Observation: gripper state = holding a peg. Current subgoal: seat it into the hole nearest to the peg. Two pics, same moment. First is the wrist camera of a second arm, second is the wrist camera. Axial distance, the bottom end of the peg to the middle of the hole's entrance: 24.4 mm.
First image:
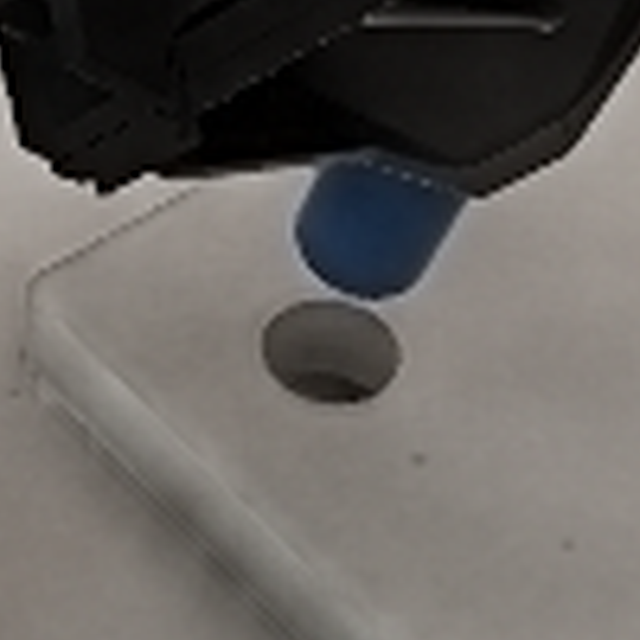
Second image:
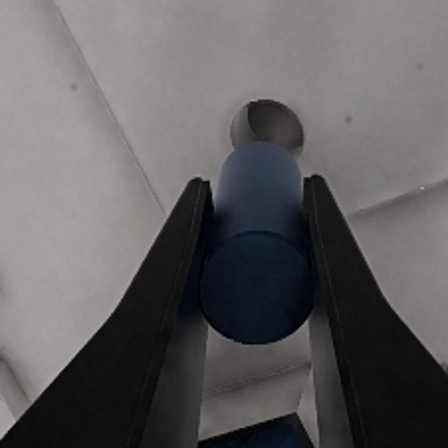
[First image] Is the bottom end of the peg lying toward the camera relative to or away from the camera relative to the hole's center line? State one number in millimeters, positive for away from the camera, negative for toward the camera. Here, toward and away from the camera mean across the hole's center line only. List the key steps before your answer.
The first image: leading end at (361, 240), hole at (330, 349)
The second image: leading end at (260, 181), hole at (266, 136)
Let g be the gap along the axis, d the offset away from the first image's camera, and s the offset to the right in the first image
s ≈ 1.9 mm
In the first image it looks 12.8 mm out along the axis: 0.67 g + 0.74 d = 12.8
In the second image it looks 4.2 mm across the axis (right is positive): -0.98 d - 0.22 s = 4.2
Solving: g = 24.3 mm, d = -4.7 mm
Final answer: -4.7

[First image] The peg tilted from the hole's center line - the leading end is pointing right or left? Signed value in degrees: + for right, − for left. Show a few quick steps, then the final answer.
Leading end at (361, 240)
10 mm back along its center line: (386, 194)
If it were straight, that would be at (369, 177)
The difference has a component of 18.3 px right
At about 9.12 px/mm, that's 18.3 / 9.12 = 2.0 mm
Its tail end leans asin(2.0 / 10) = 12° that way, so its leading end points left
Final answer: -12

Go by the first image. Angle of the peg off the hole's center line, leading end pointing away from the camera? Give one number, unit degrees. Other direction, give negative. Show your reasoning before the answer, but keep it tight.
Leading end at (361, 240)
10 mm back along its center line: (386, 194)
If it were straight, that would be at (369, 177)
The difference has a component of 12.1 px toward the camera
At about 6.27 px/mm, that's 12.1 / 6.27 = 1.9 mm
Its tail end leans asin(1.9 / 10) = 11° that way, so its leading end points away from the camera
Final answer: 11
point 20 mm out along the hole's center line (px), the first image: (345, 235)
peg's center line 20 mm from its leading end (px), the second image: (259, 216)
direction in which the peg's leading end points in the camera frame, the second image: [-0.09, -0.14, 0.99]
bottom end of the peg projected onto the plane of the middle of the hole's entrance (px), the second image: (289, 138)
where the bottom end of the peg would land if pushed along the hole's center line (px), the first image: (342, 381)
